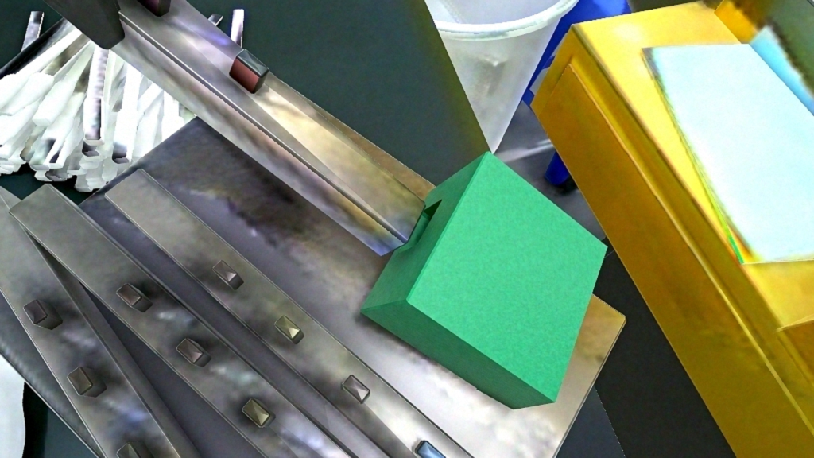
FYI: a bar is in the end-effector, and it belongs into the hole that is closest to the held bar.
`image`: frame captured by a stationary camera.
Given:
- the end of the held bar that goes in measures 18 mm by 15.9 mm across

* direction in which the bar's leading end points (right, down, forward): [0.75, 0.60, 0.29]
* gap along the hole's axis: 3.7 mm
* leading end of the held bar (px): (405, 231)
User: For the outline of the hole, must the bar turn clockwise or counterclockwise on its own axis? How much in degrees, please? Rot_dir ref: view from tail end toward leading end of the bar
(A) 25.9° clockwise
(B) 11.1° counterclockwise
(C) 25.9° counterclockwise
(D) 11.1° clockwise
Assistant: D
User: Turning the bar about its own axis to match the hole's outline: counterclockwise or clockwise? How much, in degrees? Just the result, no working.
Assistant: clockwise, 11.1°
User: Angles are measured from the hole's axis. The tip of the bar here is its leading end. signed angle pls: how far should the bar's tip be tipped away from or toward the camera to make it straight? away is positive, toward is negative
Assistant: -5.1°
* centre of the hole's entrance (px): (419, 226)
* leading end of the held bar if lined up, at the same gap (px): (410, 220)
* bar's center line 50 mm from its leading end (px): (278, 129)
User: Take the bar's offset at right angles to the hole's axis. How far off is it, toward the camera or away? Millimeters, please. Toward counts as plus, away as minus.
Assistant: +3.2 mm
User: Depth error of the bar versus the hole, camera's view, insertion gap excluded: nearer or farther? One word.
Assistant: nearer
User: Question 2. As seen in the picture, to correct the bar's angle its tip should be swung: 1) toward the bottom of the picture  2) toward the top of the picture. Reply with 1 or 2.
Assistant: 2
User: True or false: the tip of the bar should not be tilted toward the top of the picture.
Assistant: False
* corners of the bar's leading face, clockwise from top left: (402, 219), (428, 203), (408, 244), (381, 258)
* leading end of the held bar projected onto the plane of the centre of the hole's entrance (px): (414, 237)
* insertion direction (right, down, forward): [0.79, 0.57, 0.20]
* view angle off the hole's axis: 77.2°
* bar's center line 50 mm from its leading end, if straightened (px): (274, 136)
